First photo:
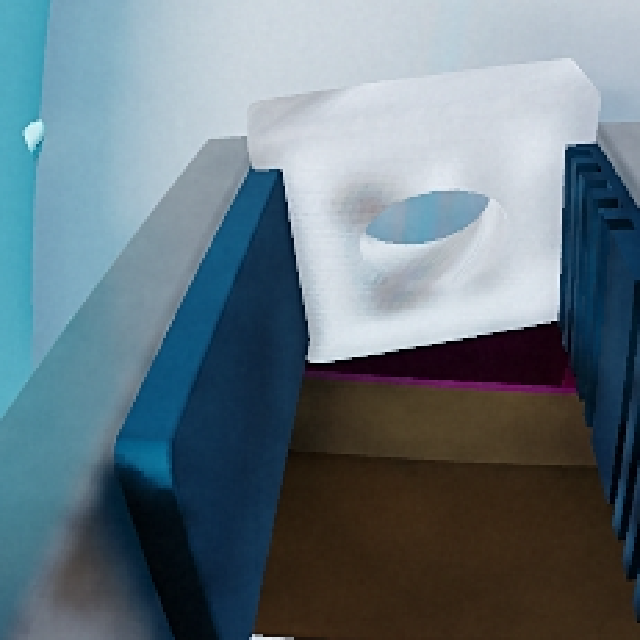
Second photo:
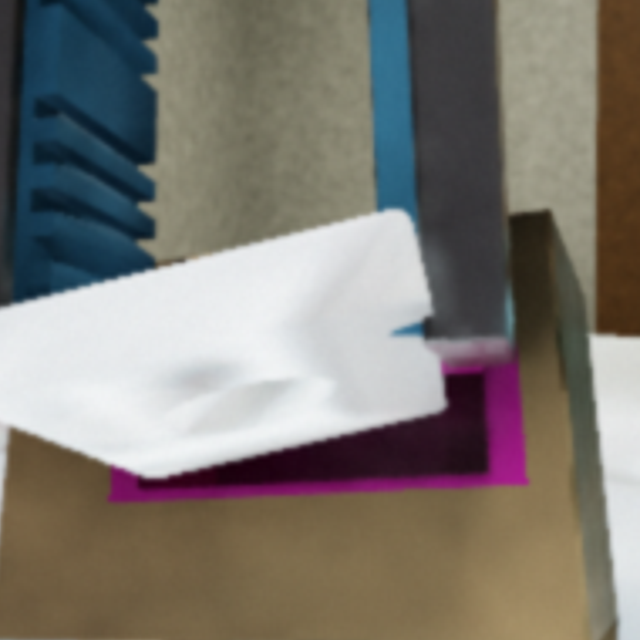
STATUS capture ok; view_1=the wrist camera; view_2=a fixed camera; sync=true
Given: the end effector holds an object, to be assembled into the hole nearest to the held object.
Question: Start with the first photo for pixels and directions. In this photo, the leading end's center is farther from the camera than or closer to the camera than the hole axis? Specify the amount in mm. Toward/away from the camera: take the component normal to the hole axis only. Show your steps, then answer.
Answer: The first photo: leading end at (433, 324), hole at (431, 343)
The second photo: leading end at (291, 410), hole at (302, 417)
Let g be the gap along the axis, d the offset away from the first photo's camera, and s the offset to the right in the first photo
s ≈ -0.1 mm
In the first photo it looks 2.1 mm out along the axis: 0.79 g + 0.62 d = 2.1
In the second photo it looks -0.4 mm across the axis (down is positive): 0.98 d + 0.22 s = -0.4
Solving: g = 3.0 mm, d = -0.4 mm
Final answer: closer, 0.4 mm
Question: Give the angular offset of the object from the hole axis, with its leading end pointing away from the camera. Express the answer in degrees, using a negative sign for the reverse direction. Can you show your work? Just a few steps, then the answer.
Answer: If it were straight, the object would be seen about 53° from end-on
It's seen about 46° from end-on
Its back end leans 53 - 46 = 7° closer to the camera, so its leading end points farther from the camera
Final answer: 7
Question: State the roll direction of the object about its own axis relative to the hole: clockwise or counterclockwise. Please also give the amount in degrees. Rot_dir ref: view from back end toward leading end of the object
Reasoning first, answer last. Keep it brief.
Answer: Across its leading end, its midline runs from (302, 346) to (558, 302)
Matched to the hole, that would run from (302, 329) to (564, 318)
So it's rolled about 11° counterclockwise
Final answer: counterclockwise, 11 deg
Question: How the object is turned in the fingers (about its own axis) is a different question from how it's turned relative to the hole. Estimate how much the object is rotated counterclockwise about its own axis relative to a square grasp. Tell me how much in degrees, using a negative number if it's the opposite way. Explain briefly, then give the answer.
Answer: Across its leading end, its midline runs from (302, 346) to (558, 302)
Square in the fingers, that would run from (302, 329) to (564, 318)
So it's rolled about 11° counterclockwise
Final answer: 11
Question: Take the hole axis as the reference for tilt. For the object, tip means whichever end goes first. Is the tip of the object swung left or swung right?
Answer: It's swung right.
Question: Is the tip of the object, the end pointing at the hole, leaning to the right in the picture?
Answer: Yes
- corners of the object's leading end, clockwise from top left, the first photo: (299, 325), (549, 282), (568, 322), (306, 369)
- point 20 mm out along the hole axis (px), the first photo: (453, 190)
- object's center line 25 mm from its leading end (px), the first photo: (425, 133)
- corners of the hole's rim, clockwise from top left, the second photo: (143, 369), (481, 338), (490, 474), (137, 490)
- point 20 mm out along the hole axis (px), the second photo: (208, 388)
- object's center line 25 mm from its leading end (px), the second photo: (205, 325)
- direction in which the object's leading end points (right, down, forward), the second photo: [0.19, 0.41, 0.89]
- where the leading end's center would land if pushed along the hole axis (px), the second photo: (303, 414)
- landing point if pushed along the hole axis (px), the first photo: (430, 345)
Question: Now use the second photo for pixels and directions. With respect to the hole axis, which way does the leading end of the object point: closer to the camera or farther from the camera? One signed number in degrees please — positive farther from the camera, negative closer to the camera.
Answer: 6
